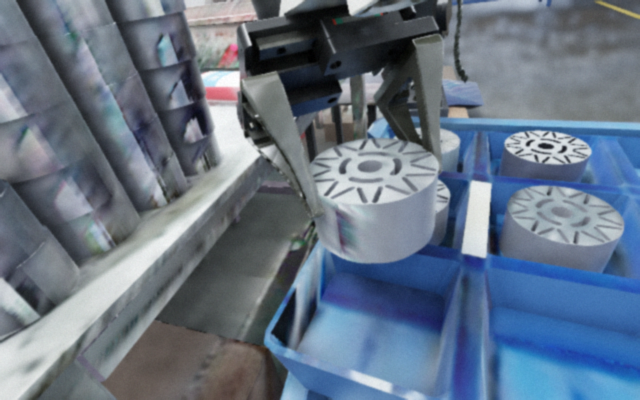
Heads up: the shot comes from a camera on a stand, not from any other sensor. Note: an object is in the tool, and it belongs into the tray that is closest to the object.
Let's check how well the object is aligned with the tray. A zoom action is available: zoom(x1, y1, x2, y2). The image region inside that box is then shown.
zoom(220, 70, 550, 400)
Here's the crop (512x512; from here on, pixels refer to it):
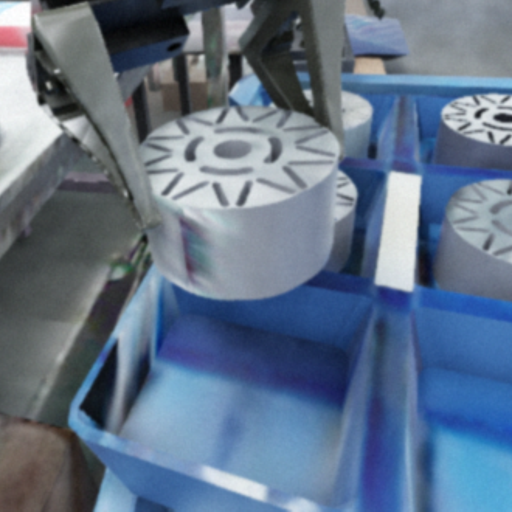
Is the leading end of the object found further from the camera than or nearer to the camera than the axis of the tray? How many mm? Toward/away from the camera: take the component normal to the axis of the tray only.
22.4 mm further
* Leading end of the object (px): [238, 234]
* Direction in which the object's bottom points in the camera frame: [0.14, 0.81, 0.56]
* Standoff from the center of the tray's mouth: 49.0 mm
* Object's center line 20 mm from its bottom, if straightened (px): [236, 195]
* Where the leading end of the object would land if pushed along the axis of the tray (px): [241, 315]
